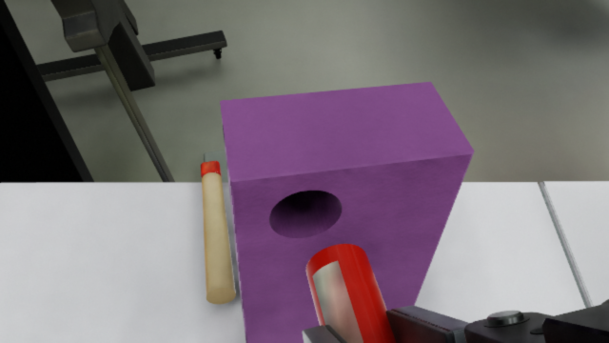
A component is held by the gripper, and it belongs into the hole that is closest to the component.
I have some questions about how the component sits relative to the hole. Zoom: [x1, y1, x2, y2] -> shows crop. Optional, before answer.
[220, 83, 480, 343]
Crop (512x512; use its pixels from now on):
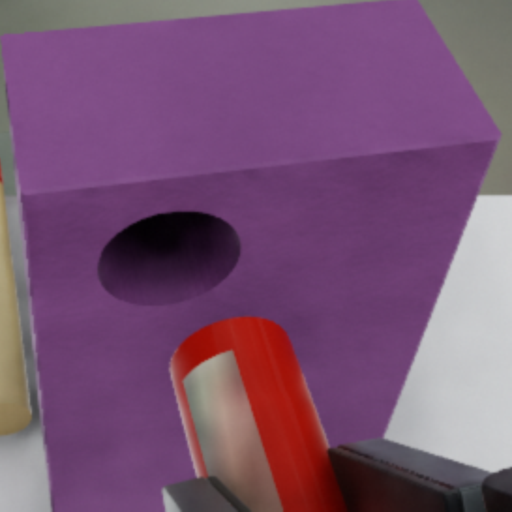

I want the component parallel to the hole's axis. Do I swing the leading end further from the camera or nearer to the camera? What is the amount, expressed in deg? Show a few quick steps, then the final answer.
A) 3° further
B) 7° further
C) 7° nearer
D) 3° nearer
If it were straight, the component would be seen about 58° from end-on
It's seen about 55° from end-on
Its rear end leans 58 - 55 = 3° nearer to the camera, so its leading end points further from the camera
So: D
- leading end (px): x=229, y=355
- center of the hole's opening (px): x=169, y=260
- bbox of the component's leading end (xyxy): [169, 314, 289, 393]
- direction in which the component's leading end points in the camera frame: [-0.20, -0.67, 0.72]
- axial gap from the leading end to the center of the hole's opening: 17.1 mm
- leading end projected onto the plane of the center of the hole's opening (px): x=201, y=255
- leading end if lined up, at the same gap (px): x=195, y=361
